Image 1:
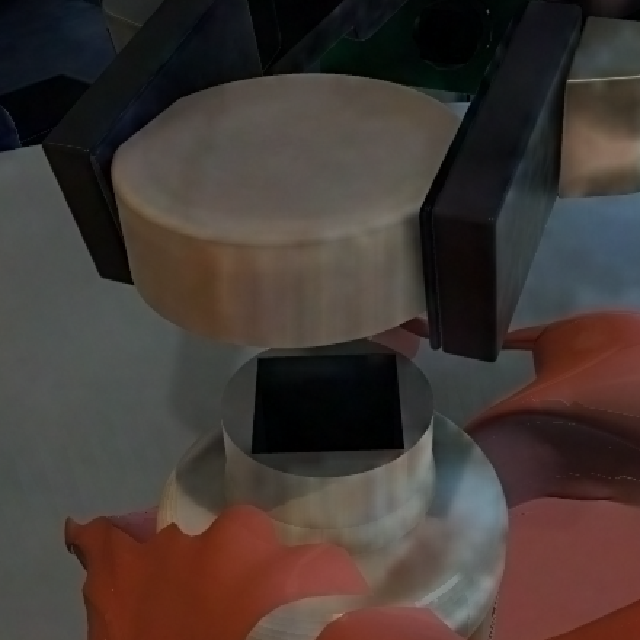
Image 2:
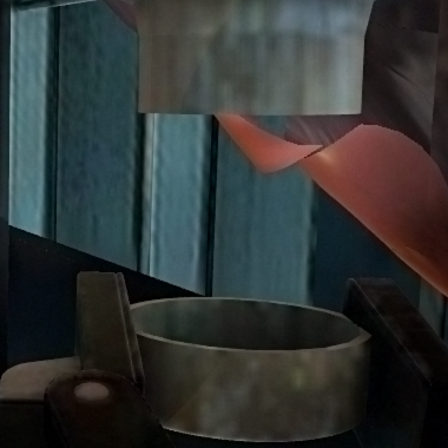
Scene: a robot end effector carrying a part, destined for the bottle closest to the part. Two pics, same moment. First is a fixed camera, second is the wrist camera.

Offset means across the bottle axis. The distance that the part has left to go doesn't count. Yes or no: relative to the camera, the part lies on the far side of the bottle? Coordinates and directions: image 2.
Yes

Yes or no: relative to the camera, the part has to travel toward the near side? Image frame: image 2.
Yes

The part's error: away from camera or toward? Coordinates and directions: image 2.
Away from the camera.
